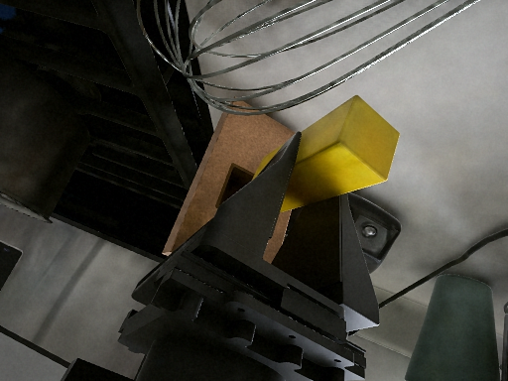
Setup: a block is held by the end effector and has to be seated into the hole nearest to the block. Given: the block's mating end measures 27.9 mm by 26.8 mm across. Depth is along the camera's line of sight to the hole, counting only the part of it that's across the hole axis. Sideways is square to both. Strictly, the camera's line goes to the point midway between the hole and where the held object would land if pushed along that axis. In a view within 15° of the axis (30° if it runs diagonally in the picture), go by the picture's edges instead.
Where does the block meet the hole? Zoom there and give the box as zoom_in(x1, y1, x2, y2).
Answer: zoom_in(160, 60, 410, 310)
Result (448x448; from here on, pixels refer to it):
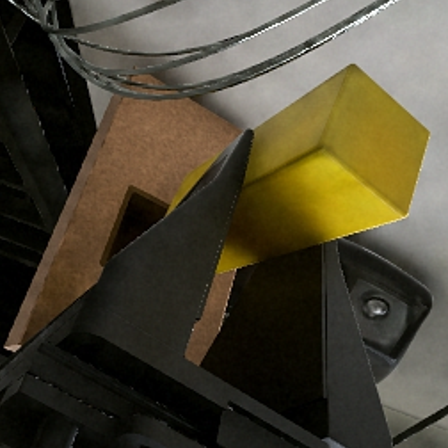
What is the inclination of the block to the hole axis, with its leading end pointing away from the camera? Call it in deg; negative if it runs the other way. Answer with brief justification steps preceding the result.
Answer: If it were straight, the block would be seen about 33° from end-on
It's seen about 33° from end-on
Its rear end leans 33 - 33 = 0°
=> 0
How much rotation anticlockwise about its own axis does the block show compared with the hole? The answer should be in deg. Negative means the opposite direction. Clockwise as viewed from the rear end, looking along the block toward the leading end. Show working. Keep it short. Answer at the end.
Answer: Across its leading end, its midline runs from (170,202) to (230,244)
Matched to the hole, that would run from (168,207) to (232,240)
So it's rolled about 8° clockwise
=> -8
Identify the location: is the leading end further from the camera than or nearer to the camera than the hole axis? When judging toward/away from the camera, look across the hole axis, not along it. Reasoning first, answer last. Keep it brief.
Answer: Leading end at (201,224), hole at (155,243)
Gap along the axis ≈ 20.3 mm
Pushed straight in, it lands at (176,236)
Its miss has a component of 20.9 px further from the camera
Scale that way ≈ 2.23 px/mm
Offset = 20.9 / 2.23 = 9.4 mm
=> further
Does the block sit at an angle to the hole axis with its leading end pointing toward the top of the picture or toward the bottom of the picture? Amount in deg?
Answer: up, 1°
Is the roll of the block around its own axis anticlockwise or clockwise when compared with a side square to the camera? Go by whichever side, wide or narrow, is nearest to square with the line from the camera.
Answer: anticlockwise
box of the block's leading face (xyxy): [154, 174, 243, 275]
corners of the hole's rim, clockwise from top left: (132,191), (200,225), (179,295), (105,262)
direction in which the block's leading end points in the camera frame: [-0.45, 0.22, 0.87]
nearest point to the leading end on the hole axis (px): (179,230)
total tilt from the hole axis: 1°
